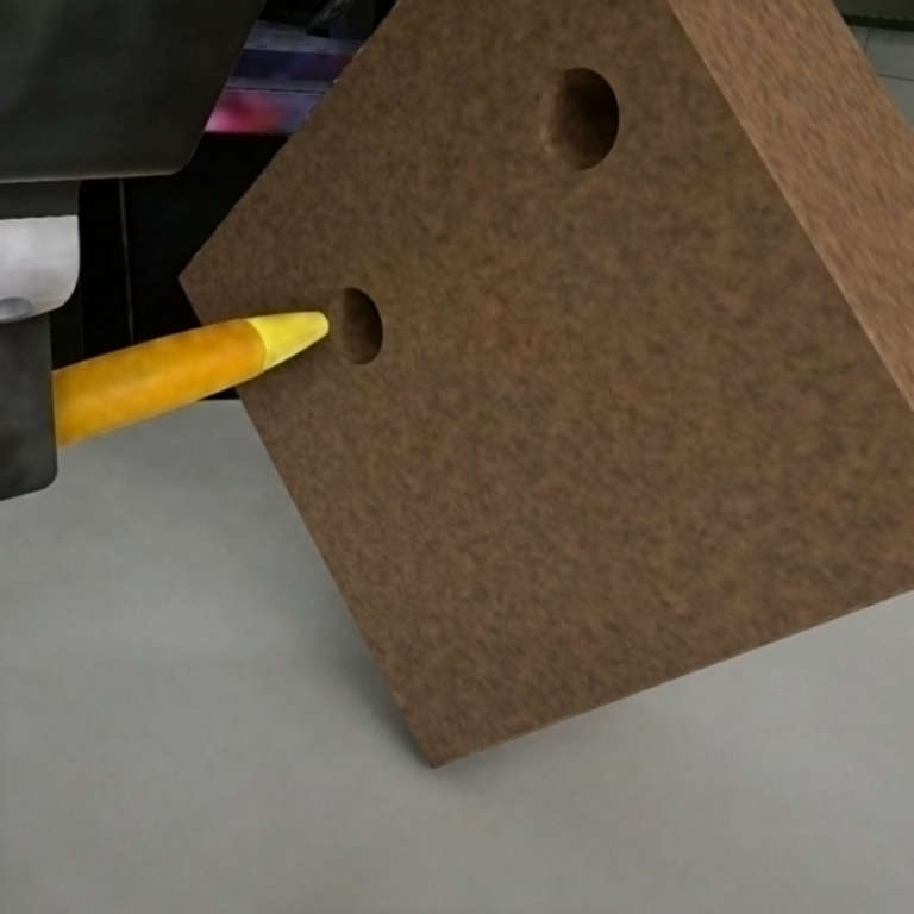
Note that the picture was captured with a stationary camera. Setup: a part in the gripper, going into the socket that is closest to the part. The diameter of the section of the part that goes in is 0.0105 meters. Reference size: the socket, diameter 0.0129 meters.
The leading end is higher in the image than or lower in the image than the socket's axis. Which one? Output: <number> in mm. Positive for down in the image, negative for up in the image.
-1.7

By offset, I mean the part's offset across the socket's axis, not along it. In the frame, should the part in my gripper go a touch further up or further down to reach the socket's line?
down

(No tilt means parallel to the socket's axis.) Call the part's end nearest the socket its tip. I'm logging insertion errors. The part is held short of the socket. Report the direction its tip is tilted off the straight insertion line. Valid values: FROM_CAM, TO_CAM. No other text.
TO_CAM

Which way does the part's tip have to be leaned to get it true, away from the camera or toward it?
Away

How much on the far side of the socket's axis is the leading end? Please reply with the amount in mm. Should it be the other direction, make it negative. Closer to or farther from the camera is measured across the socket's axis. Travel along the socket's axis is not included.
4.9

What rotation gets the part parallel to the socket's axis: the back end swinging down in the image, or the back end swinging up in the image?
Up

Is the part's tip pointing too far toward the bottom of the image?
No
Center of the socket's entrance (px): [354, 326]
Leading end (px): [320, 323]
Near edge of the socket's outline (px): [381, 320]
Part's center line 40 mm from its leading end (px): [110, 391]
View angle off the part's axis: 51°
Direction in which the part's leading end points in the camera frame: [0.66, -0.32, 0.68]
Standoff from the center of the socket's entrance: 2.8 mm
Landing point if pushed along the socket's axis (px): [333, 320]
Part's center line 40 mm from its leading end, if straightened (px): [110, 371]
